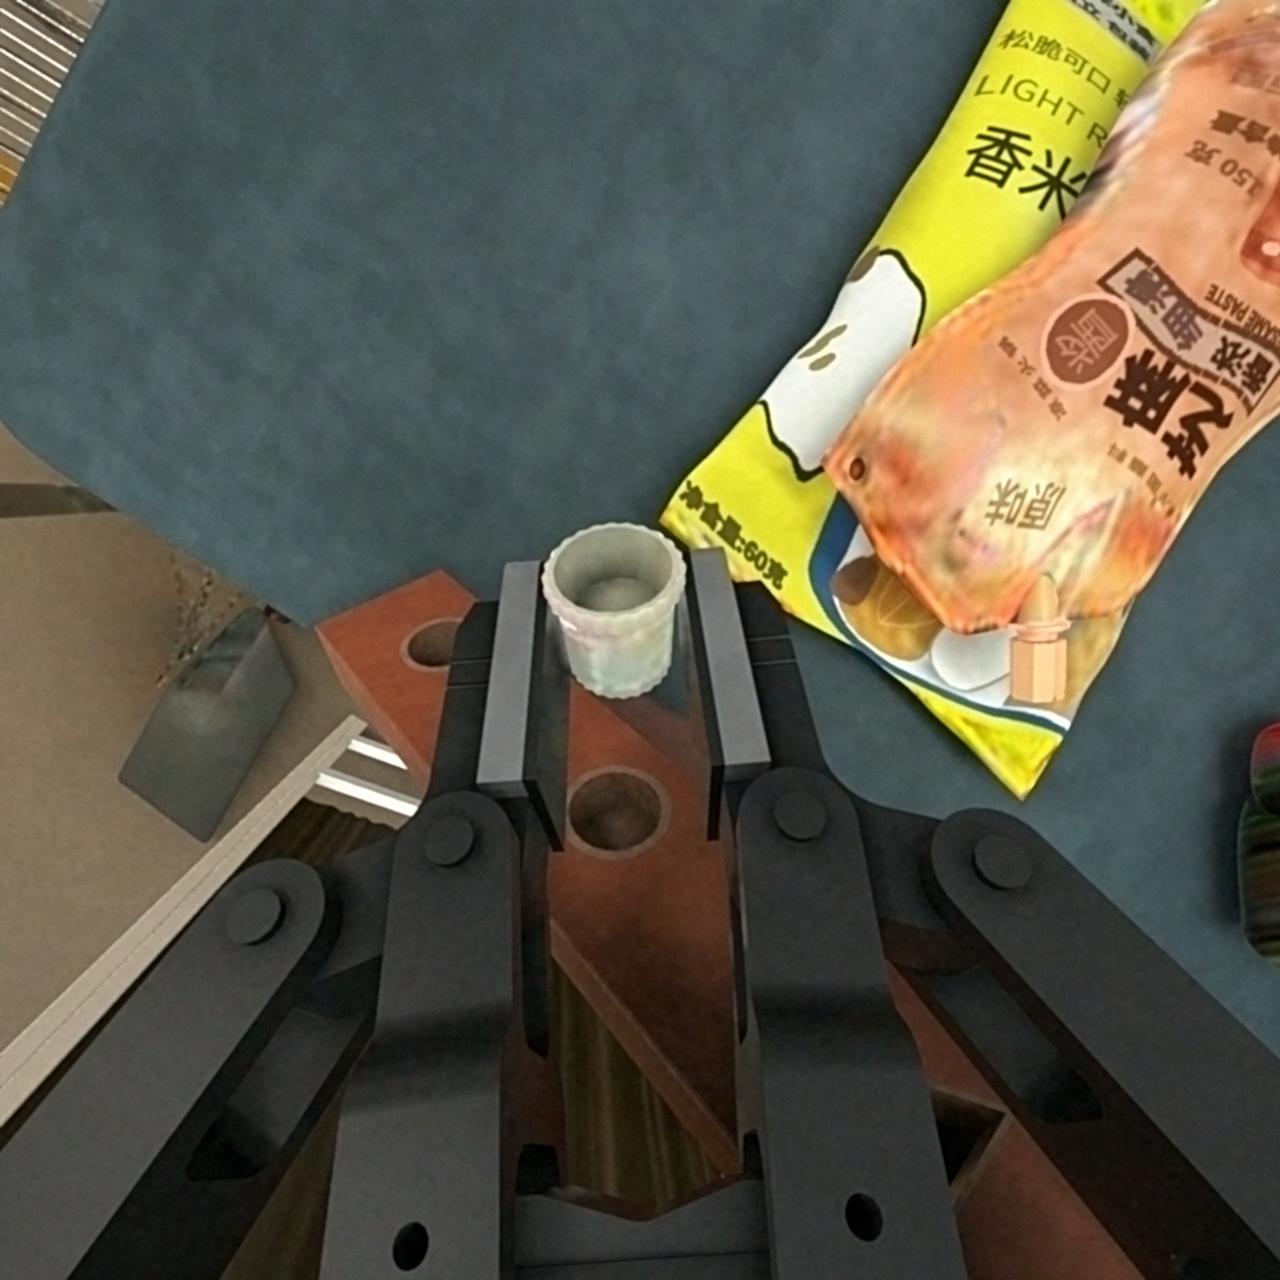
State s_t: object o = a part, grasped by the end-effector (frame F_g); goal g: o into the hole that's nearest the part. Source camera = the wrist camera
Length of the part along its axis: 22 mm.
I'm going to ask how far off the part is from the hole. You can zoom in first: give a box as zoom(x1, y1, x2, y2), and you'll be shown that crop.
zoom(280, 490, 810, 1020)
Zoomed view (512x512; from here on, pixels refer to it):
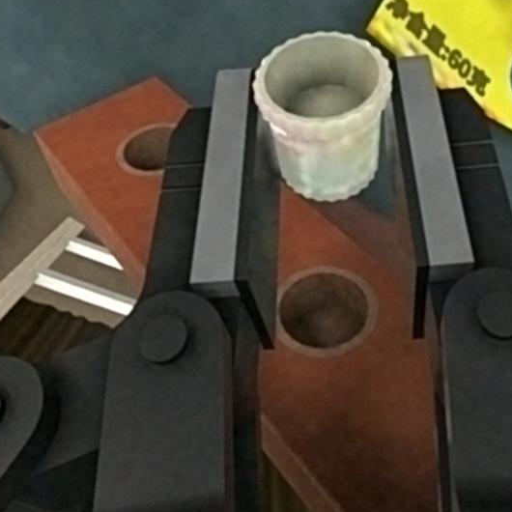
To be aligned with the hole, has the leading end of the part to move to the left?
yes
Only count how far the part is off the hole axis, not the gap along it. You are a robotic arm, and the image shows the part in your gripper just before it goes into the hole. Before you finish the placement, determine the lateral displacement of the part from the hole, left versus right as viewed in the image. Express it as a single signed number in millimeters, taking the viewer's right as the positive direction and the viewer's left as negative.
+3.5 mm
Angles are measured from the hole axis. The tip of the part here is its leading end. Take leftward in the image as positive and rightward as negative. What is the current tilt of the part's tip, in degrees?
-2°
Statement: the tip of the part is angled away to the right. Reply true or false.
true
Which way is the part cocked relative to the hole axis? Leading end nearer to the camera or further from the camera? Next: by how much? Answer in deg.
10° further
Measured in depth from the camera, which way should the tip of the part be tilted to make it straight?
Toward the camera
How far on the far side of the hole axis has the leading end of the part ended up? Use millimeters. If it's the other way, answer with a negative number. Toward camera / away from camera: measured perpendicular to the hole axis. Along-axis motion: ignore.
3.8
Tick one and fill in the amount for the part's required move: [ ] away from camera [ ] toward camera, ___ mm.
Toward camera, 3.8 mm
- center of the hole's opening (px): (323, 308)
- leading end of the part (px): (329, 166)
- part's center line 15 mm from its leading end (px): (321, 107)
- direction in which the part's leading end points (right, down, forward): [0.06, 0.63, 0.77]
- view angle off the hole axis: 35°
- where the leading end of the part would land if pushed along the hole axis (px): (339, 291)
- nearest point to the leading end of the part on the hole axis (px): (309, 184)
